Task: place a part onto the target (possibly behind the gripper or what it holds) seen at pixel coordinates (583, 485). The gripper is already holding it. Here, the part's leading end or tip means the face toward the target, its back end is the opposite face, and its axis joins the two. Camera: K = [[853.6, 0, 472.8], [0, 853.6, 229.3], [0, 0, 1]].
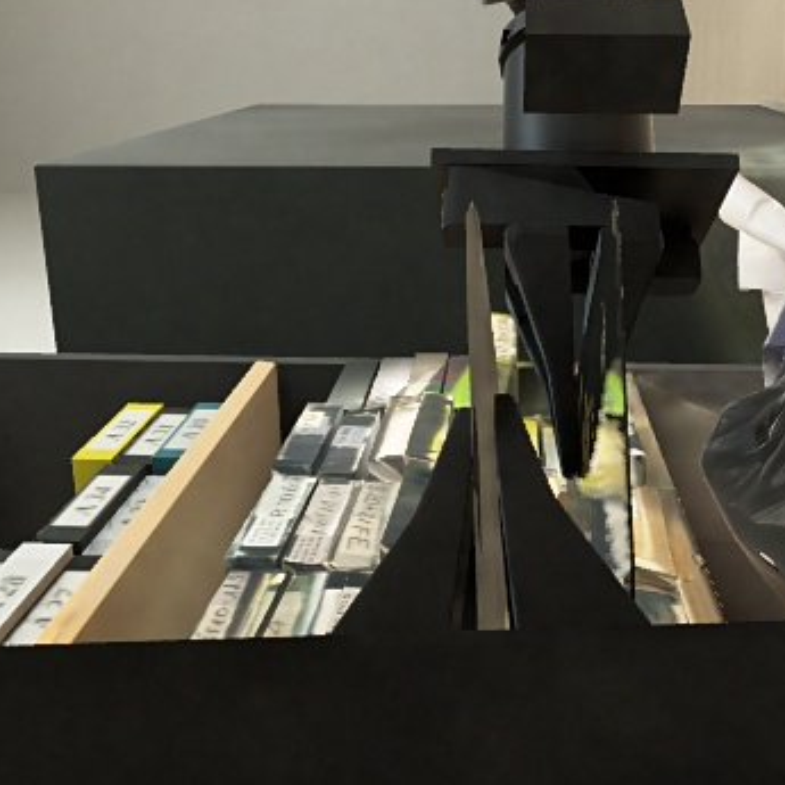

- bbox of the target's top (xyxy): [564, 246, 627, 667]
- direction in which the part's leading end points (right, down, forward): [1.00, -0.05, -0.03]
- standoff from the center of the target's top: 23.4 mm
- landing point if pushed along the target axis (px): [586, 471]
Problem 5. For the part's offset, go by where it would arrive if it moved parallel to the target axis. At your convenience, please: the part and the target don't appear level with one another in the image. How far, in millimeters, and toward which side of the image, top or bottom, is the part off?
Toward the top, 3.6 mm
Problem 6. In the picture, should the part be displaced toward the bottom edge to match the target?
Yes
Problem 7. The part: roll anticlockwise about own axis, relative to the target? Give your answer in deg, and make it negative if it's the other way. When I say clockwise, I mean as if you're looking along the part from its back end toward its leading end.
-13
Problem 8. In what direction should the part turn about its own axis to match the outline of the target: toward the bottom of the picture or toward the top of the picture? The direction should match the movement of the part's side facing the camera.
up
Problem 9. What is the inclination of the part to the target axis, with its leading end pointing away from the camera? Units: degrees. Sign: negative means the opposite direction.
0
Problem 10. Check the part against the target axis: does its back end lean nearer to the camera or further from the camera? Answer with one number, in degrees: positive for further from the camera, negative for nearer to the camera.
0
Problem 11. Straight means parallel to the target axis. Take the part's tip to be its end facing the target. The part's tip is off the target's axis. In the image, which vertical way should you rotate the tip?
Down
